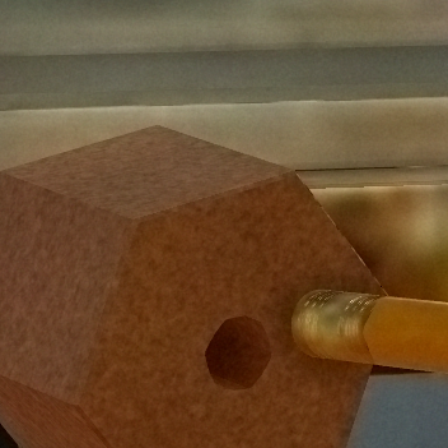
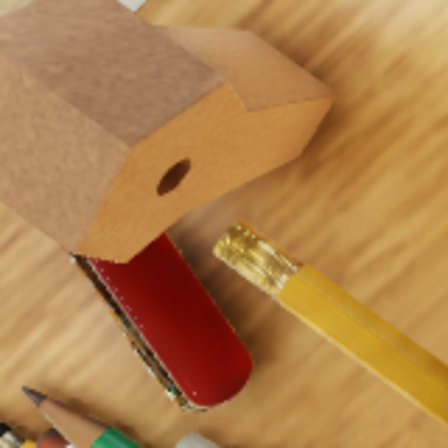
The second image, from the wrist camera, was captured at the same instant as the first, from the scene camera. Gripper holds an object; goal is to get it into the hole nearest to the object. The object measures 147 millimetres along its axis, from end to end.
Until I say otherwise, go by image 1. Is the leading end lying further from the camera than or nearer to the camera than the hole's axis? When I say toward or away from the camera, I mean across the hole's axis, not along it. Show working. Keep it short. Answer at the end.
Image 1: leading end at [319, 321], hole at [238, 353]
Image 2: leading end at [230, 237], hole at [174, 177]
Let g be the gap along the axis, d the offset away from image 1's camera, and s the offset downward in image 1
s ≈ -6.3 mm
In image 1 it looks 6.8 mm out along the axis: 0.57 g + 0.82 d + 0.01 s = 6.8
In image 2 it looks 12.9 mm out along the axis: 0.94 g + 0.01 d + 0.35 s = 12.9
Solving: g = 16.1 mm, d = -2.8 mm
Answer: nearer
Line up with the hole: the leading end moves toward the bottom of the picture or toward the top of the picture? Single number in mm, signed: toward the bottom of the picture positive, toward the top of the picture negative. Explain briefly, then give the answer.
Leading end at [319, 321], hole at [238, 353]
Gap along the axis ≈ 16.1 mm
Pushed straight in, it lands at [238, 292]
Its miss has a component of 57.4 px toward the top of the picture
Scale that way ≈ 9.17 px/mm
Offset = 57.4 / 9.17 = 6.3 mm
Answer: 6.3
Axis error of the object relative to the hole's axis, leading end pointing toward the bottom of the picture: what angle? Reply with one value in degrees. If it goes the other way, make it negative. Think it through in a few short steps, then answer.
Leading end at [319, 321]
10 mm back along its center line: [374, 328]
If it were straight, that would be at [370, 340]
The difference has a component of 13.1 px toward the top of the picture
At about 9.51 px/mm, that's 13.1 / 9.51 = 1.4 mm
Its back end leans asin(1.4 / 10) = 8° that way, so its leading end points toward the bottom of the picture
Answer: 8
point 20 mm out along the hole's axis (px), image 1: [338, 391]
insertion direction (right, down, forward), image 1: [-0.57, -0.20, 0.80]
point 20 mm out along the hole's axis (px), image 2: [265, 243]
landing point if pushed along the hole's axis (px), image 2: [152, 180]
